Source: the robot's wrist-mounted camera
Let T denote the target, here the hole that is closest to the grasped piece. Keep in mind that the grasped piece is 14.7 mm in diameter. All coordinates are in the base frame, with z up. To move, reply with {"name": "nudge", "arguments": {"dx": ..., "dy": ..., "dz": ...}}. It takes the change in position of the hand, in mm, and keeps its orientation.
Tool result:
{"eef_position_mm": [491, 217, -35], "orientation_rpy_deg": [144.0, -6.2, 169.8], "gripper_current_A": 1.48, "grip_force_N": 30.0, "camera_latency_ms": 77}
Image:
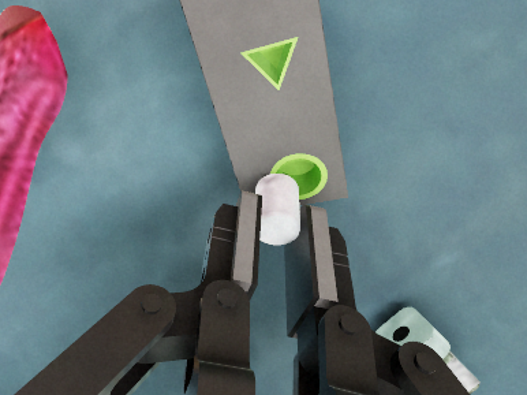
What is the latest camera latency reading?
77 ms

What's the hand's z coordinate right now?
-35 mm
